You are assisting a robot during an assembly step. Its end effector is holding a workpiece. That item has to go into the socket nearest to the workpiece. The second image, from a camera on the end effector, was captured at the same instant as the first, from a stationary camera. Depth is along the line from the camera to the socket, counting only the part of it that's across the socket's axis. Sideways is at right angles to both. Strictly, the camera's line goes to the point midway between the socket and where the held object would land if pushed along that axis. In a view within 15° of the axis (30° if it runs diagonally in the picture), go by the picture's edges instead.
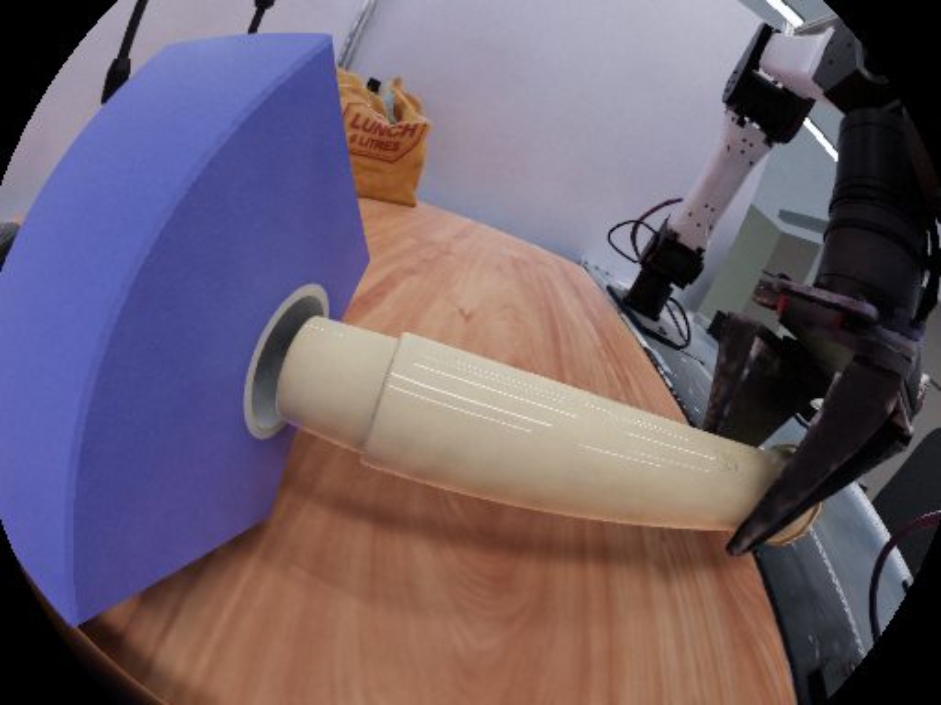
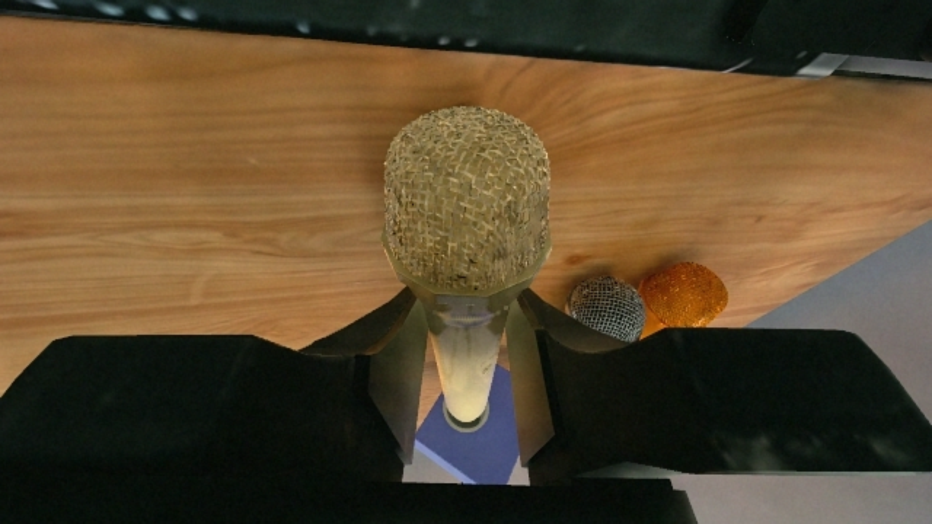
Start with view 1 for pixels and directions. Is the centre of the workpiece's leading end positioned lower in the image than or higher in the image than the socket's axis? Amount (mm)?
0 mm
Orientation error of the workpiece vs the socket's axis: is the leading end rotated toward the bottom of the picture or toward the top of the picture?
Down
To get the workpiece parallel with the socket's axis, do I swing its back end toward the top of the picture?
No
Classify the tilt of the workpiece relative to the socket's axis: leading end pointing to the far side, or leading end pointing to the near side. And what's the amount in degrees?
5.4° to the near side
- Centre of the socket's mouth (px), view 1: (291, 363)
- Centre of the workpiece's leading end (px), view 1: (297, 367)
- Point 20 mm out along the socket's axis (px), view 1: (369, 396)
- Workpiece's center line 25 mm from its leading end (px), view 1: (399, 403)
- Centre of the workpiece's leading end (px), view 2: (466, 405)
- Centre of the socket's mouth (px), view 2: (466, 406)
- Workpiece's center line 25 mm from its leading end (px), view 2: (466, 396)
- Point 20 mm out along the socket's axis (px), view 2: (469, 399)
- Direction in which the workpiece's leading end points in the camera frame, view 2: [0.00, 0.62, 0.79]
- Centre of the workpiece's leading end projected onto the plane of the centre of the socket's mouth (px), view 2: (466, 406)
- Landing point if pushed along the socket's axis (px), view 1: (291, 364)
